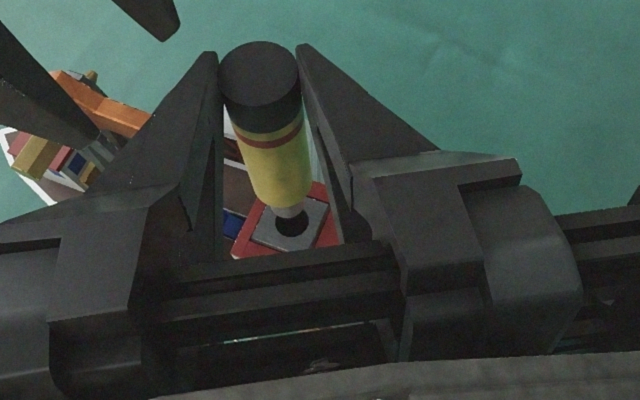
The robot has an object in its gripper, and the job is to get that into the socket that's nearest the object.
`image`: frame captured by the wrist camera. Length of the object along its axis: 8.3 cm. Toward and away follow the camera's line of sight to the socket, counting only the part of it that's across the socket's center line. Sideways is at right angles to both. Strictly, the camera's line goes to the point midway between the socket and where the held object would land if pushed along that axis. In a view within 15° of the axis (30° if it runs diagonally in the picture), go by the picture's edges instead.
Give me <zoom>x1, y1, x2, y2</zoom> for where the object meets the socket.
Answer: <zoom>210, 110, 350, 250</zoom>
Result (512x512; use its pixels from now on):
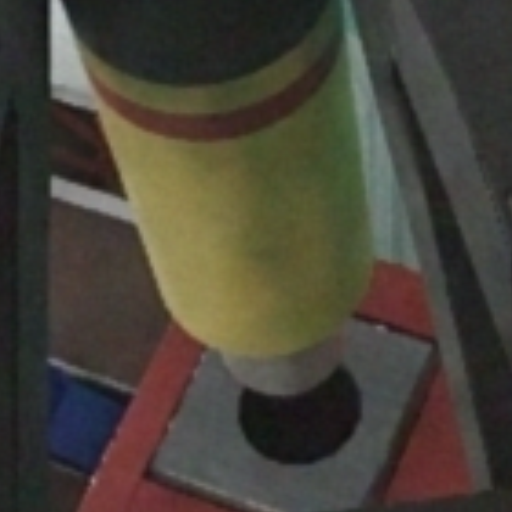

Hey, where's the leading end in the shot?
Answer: (286, 348)

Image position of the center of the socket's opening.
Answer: (299, 407)

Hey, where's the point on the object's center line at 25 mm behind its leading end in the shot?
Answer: (261, 241)

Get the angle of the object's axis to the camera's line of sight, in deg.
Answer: 26

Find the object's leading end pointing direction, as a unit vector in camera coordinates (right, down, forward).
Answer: [0.05, 0.44, 0.90]

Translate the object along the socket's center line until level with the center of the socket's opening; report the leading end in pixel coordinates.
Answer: (306, 395)

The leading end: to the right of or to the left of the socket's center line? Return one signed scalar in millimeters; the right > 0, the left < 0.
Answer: +1.3

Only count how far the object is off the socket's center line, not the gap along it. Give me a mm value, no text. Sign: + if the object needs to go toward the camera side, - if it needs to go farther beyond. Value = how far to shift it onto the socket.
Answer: 1.0

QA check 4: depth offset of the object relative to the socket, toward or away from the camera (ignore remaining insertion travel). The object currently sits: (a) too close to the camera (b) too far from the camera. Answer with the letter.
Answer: b

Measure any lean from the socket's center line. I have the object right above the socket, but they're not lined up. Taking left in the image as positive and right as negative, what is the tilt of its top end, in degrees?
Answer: -5°

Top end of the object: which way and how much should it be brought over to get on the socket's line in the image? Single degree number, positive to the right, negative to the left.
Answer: -5°
